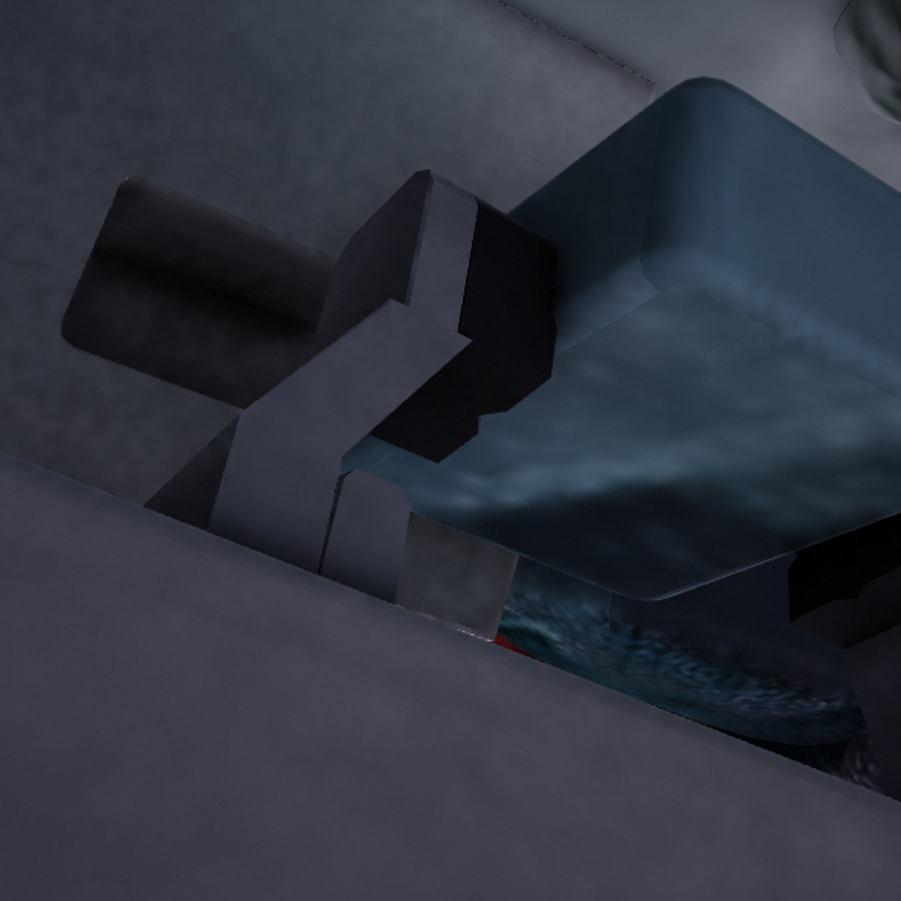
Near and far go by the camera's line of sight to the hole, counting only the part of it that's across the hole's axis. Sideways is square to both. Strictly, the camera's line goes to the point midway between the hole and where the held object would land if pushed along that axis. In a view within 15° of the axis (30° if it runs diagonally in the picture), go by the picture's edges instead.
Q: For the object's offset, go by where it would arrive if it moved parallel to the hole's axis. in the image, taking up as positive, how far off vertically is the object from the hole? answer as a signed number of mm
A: -27.8 mm

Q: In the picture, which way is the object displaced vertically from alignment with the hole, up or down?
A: Down

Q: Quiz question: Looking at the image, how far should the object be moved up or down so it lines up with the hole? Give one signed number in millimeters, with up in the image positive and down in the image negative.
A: +27.8 mm

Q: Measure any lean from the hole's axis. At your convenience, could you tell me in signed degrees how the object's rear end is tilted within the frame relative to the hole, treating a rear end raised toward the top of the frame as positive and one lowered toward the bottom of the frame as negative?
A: +6°

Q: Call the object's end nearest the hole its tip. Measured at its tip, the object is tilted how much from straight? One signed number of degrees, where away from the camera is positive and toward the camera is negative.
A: -14°

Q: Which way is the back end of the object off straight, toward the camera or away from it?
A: Away from the camera, by 14°.

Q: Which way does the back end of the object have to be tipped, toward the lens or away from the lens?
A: Toward the lens

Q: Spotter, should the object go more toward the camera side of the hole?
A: Yes
